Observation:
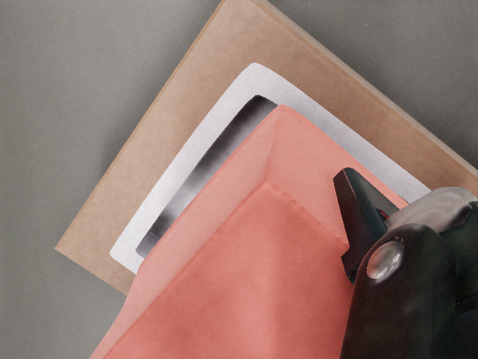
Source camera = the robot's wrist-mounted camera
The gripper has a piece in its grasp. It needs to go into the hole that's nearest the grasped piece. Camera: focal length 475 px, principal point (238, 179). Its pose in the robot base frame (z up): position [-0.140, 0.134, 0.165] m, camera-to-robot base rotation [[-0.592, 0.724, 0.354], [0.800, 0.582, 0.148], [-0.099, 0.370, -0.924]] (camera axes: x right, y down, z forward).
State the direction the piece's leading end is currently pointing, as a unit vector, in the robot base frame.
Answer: [0.06, 0.06, -1.00]
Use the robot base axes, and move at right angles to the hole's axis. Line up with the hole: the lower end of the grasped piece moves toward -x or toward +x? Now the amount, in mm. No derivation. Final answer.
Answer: +x, 3.1 mm
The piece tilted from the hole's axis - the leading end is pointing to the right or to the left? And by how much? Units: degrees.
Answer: Right, 0.9°
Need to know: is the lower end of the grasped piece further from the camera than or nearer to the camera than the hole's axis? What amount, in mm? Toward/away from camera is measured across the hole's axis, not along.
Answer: Nearer, 0.3 mm
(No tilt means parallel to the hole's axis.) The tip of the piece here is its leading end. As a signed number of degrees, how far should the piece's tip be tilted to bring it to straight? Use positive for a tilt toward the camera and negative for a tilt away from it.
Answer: +4.6°
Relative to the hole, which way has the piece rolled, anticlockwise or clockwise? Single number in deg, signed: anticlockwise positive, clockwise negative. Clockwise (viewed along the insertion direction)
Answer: -2.5
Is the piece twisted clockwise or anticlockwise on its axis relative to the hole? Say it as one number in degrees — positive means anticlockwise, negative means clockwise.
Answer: -2.5
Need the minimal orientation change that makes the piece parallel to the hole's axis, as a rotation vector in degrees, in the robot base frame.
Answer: [-3, 3, 0]
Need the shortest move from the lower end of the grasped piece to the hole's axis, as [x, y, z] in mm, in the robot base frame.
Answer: [3.1, -3.6, 0.0]
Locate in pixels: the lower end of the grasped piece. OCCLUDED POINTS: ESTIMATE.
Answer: (287, 255)
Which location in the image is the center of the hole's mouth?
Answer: (271, 235)
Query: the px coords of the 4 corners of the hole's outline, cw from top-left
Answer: (256, 85), (427, 217), (283, 354), (130, 251)
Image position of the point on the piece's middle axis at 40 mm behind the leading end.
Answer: (284, 344)
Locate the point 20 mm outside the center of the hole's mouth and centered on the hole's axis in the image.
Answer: (269, 271)
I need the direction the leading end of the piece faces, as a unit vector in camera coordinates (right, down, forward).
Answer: [0.11, -0.29, 0.95]
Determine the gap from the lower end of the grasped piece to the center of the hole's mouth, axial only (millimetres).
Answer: 11.7 mm
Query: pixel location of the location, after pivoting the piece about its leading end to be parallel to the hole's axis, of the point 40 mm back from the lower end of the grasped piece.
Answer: (286, 357)
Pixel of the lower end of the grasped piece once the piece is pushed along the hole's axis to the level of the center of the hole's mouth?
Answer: (287, 235)
